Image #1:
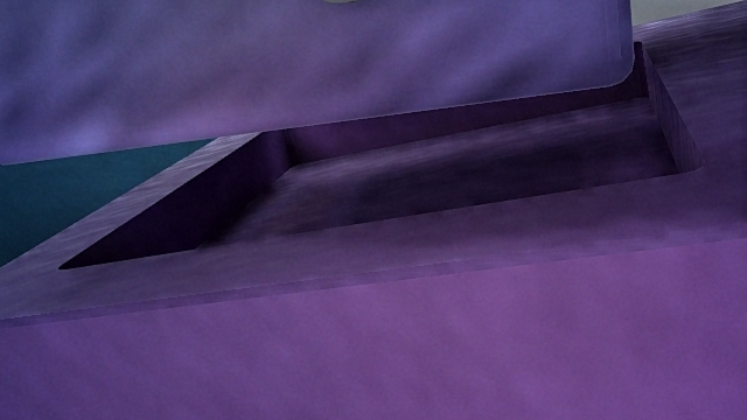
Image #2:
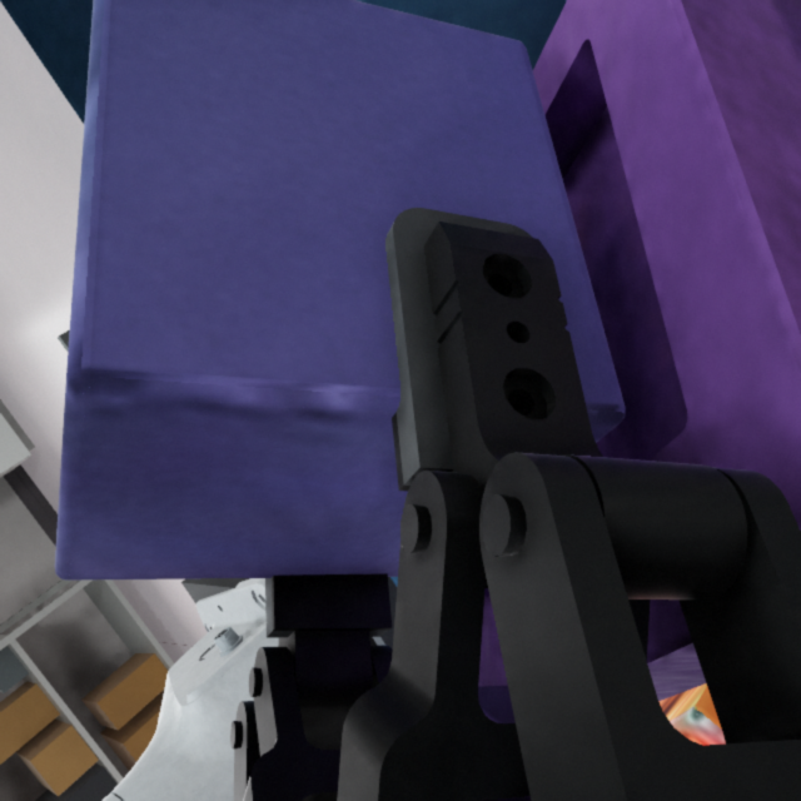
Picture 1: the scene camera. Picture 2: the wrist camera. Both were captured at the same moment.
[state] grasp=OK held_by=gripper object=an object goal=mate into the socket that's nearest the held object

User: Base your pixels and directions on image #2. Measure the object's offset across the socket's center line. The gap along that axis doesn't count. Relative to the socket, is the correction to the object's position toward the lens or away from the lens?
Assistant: Toward the lens
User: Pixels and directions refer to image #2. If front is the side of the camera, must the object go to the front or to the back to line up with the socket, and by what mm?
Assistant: To the front, 4.5 mm.
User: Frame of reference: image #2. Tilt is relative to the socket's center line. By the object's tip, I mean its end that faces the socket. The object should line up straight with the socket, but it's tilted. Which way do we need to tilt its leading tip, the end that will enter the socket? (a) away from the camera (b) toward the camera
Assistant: b
